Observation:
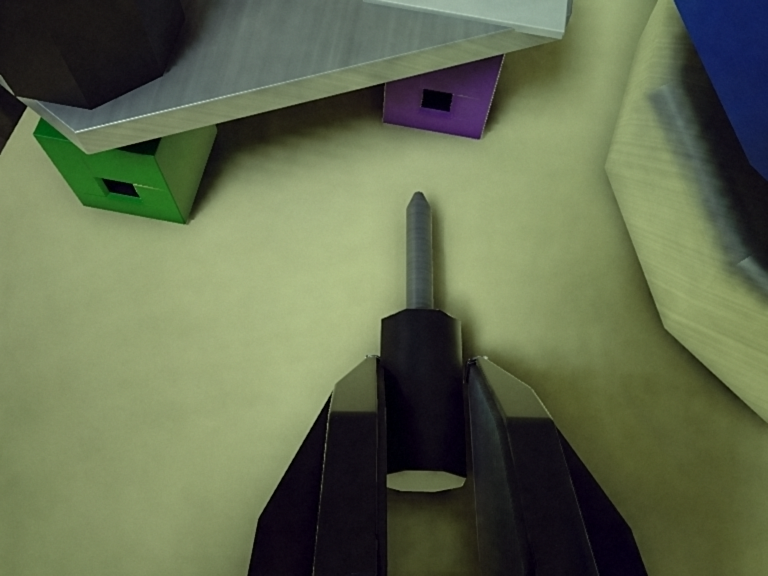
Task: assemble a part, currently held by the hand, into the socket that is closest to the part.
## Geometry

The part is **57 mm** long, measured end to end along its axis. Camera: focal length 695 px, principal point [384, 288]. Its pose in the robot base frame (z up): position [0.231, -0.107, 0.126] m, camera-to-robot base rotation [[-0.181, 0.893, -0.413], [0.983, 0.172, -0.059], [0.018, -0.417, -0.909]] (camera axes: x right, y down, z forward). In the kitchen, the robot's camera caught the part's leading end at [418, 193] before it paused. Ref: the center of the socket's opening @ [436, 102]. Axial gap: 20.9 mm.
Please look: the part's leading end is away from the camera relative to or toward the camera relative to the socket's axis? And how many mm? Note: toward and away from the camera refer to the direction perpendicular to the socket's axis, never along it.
2.4 mm away
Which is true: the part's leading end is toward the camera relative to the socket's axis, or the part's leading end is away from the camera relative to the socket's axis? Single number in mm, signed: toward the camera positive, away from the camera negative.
-2.4
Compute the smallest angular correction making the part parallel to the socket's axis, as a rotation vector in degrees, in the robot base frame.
[0, 5, -10]
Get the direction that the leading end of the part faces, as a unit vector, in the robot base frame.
[-0.98, -0.16, -0.07]
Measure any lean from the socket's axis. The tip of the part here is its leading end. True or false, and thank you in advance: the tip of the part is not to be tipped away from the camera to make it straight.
True
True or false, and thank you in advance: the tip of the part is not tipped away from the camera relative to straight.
False
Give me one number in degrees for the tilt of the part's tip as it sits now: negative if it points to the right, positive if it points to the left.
+10°
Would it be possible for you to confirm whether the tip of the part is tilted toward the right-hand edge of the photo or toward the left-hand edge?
It is tilted toward the left-hand edge.
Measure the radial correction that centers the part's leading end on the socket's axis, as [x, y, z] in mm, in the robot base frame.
[0.0, 0.1, 2.4]
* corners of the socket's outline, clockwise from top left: [422, 90], [452, 95], [449, 114], [420, 109]
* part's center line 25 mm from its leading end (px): [419, 304]
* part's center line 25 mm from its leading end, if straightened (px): [395, 307]
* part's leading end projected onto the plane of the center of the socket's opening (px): [435, 109]
